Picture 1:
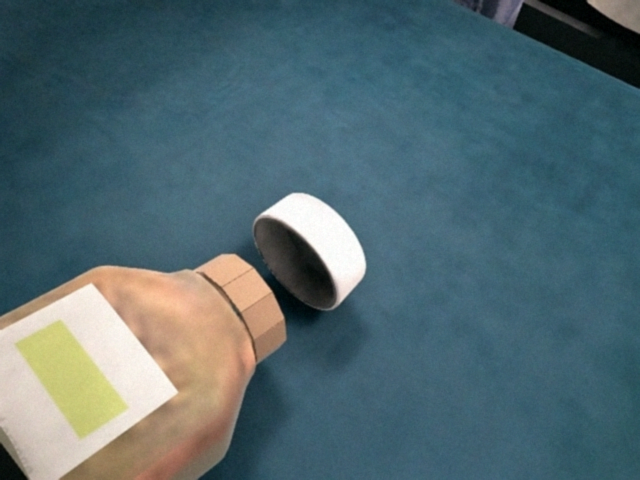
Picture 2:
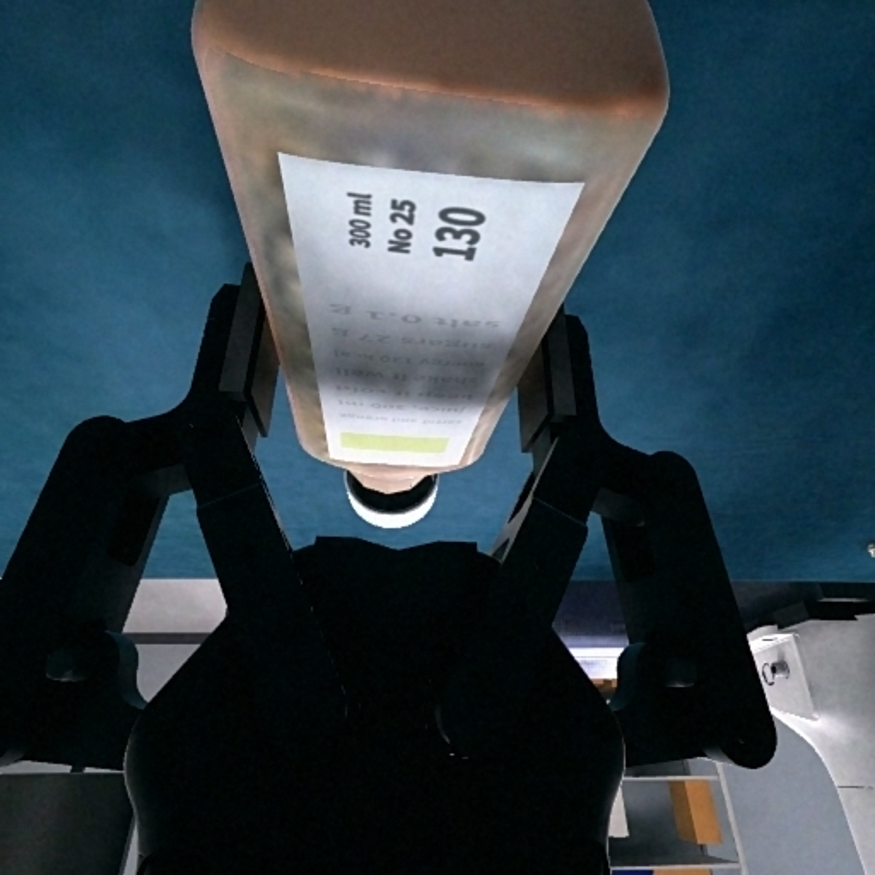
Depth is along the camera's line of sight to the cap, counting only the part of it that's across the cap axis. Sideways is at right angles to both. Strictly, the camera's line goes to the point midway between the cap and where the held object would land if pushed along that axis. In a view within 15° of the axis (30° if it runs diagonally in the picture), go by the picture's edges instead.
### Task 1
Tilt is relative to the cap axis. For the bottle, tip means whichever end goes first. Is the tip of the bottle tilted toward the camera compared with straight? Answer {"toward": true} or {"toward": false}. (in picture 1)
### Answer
{"toward": false}
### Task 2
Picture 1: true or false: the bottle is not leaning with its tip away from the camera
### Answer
false
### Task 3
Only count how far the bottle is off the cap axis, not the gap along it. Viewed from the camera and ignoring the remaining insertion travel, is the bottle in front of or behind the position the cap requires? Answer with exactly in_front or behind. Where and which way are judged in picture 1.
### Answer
in_front
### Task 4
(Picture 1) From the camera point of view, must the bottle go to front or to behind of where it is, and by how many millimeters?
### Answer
To behind, 1.7 mm
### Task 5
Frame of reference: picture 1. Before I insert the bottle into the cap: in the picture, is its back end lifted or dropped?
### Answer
Lifted
